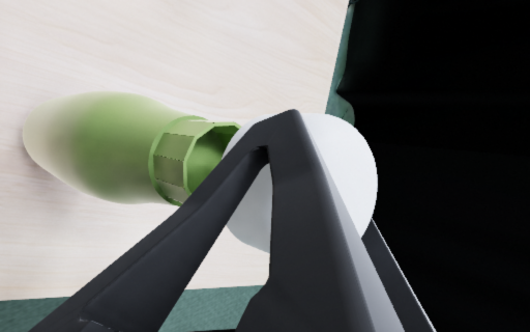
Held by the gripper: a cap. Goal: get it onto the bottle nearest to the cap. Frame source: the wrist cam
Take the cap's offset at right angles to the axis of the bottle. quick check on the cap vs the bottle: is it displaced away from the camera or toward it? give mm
toward the camera, 2.5 mm
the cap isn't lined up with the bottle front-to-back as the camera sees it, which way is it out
forward, toward the camera
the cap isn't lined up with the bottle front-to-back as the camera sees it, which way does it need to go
back, away from the camera
